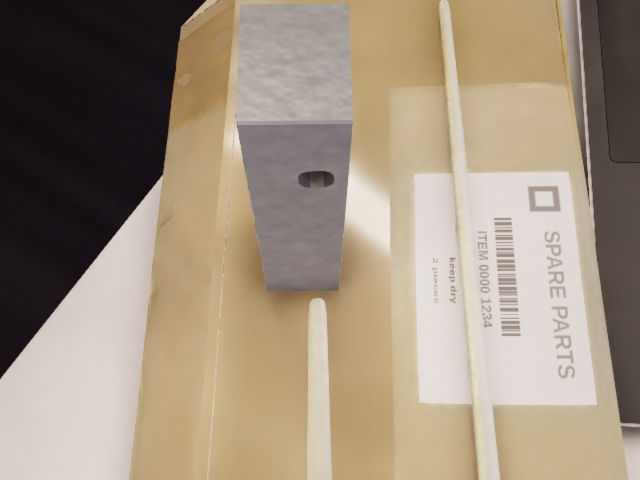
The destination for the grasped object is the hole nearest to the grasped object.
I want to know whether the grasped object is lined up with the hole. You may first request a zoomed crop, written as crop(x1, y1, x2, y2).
crop(130, 120, 490, 480)
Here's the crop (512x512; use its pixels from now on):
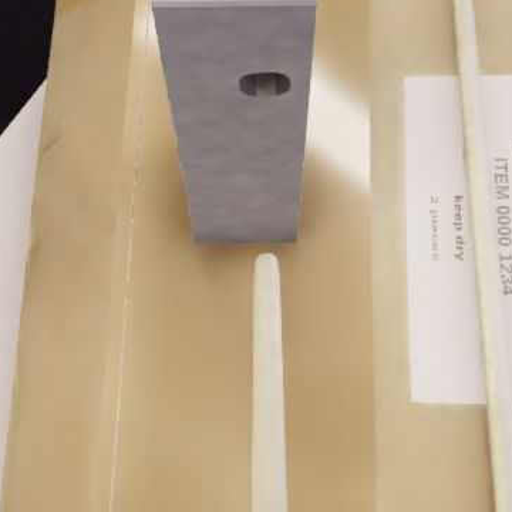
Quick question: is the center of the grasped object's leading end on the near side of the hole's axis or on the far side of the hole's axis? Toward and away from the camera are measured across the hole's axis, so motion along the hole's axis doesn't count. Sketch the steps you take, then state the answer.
Leading end at (266, 257), hole at (264, 84)
Gap along the axis ≈ 29.2 mm
Pushed straight in, it lands at (263, 79)
Its miss has a component of 5.5 px to the near side
Scale that way ≈ 3.09 px/mm
Offset = 5.5 / 3.09 = 1.8 mm
Answer: near side
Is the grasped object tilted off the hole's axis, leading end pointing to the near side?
no
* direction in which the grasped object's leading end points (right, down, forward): [-0.01, -0.78, 0.63]
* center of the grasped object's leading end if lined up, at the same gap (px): (267, 261)
